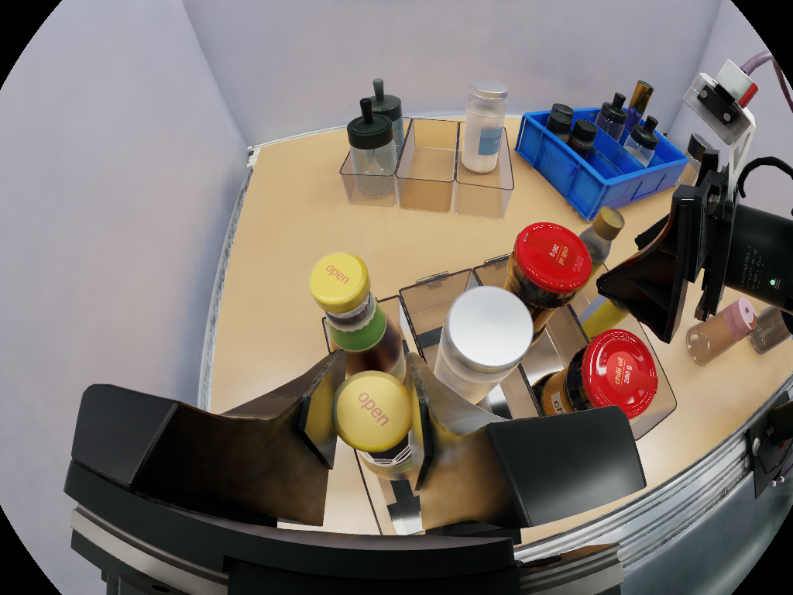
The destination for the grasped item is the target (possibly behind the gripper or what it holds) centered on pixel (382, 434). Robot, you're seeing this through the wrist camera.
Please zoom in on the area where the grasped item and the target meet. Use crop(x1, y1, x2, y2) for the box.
crop(310, 340, 450, 480)
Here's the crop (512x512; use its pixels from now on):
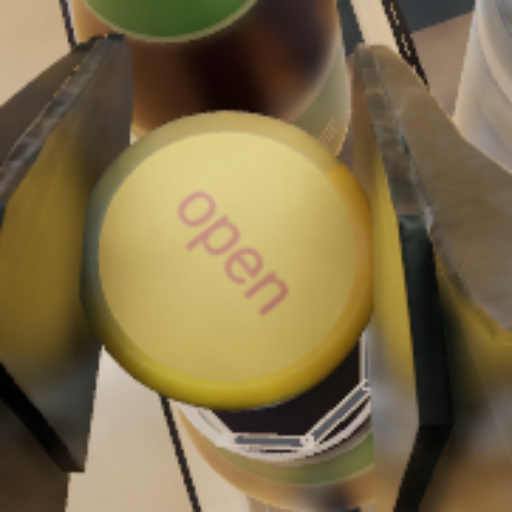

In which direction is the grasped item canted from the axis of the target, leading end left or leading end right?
left

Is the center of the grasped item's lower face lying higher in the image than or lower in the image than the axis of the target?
higher

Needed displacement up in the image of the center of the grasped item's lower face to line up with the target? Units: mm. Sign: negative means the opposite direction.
-8.2

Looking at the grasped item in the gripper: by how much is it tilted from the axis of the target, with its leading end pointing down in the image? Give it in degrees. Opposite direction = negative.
+0.7
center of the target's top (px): (264, 342)
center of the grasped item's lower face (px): (231, 271)
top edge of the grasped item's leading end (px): (234, 136)
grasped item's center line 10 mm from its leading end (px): (227, 259)
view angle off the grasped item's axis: 8.3°
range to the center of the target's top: 13.4 cm
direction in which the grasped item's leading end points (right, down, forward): [-0.03, 0.49, 0.87]
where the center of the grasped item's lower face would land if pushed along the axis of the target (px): (234, 274)
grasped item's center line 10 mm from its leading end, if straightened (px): (219, 260)
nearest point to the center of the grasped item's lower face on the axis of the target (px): (262, 341)
